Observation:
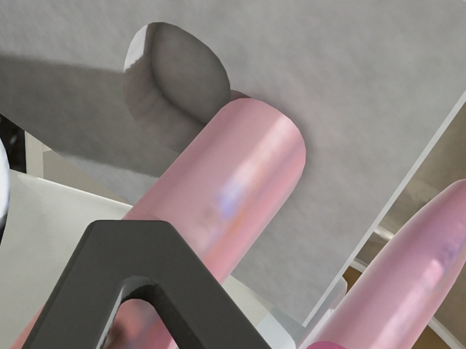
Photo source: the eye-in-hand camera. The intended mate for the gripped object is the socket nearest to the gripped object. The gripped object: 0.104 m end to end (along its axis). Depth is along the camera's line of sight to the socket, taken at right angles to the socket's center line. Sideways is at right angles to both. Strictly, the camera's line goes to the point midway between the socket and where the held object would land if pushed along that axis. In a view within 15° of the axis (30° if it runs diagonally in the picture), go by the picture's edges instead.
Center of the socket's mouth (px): [173, 92]
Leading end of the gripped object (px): [249, 160]
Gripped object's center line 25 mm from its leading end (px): [190, 231]
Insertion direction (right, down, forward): [0.59, -0.60, 0.54]
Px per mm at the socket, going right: 4.4
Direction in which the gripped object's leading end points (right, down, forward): [0.56, -0.54, 0.63]

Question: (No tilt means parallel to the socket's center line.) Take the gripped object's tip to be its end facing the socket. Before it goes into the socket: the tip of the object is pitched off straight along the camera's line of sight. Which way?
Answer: Away from the lens

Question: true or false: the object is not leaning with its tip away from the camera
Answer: false
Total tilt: 6.1 degrees
